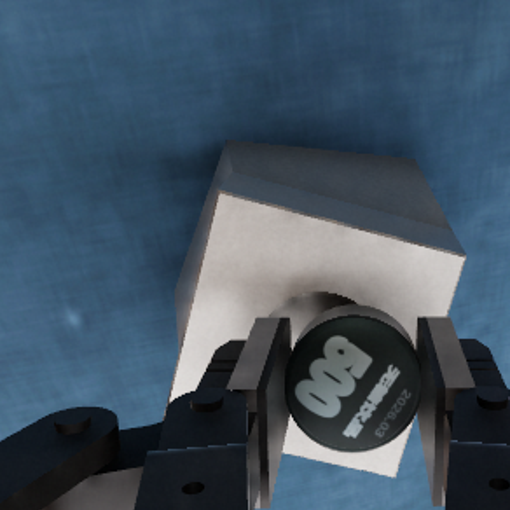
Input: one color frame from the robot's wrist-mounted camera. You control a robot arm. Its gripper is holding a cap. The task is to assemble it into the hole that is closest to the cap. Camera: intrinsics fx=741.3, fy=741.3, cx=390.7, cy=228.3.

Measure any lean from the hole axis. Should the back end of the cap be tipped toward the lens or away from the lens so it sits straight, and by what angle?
Away from the lens, 11°
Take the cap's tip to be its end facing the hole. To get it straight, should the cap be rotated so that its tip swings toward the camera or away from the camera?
Toward the camera
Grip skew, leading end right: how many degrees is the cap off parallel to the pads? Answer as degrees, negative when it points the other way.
0
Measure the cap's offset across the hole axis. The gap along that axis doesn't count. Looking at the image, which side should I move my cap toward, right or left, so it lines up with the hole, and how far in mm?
Left, 7.8 mm
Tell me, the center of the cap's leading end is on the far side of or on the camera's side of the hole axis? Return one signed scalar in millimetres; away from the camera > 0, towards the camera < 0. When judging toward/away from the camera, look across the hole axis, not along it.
-0.3
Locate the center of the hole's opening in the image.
(319,351)
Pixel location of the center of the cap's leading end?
(354,367)
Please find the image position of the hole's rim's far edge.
(319,408)
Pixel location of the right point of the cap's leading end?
(417,368)
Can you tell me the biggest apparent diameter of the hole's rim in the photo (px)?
126
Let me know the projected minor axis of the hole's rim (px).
116
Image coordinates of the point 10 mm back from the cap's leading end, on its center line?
(353,378)
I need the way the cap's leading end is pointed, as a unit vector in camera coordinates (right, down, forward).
[-0.04, -0.05, 1.00]
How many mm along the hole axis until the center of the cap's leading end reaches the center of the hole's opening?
9.4 mm
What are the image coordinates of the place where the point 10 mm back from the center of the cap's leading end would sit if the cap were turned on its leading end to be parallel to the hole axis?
(354,388)
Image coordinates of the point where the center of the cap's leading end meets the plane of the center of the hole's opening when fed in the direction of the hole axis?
(353,350)
